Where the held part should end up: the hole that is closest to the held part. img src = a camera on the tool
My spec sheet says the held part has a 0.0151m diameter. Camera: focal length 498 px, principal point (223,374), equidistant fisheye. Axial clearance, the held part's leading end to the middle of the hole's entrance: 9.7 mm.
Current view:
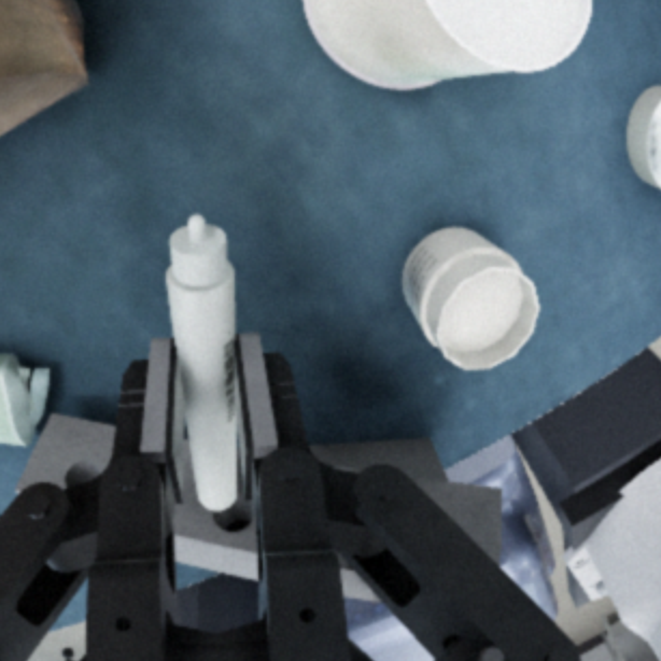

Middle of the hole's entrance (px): (233,512)
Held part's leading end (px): (217,493)
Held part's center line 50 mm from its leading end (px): (211,419)
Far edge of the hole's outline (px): (227,494)
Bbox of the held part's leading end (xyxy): [197, 476, 236, 511]
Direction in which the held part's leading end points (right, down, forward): [0.03, 0.65, 0.76]
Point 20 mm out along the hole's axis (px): (227,492)
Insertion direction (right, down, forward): [0.13, 0.60, 0.79]
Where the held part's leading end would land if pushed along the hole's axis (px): (220,503)
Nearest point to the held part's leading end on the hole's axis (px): (230,503)
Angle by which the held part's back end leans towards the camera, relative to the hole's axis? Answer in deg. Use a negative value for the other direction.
-1
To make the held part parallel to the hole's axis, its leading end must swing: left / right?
Right
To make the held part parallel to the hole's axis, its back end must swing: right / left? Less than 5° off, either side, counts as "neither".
Left
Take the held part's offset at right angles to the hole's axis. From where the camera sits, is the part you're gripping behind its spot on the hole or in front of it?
Behind
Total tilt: 7°
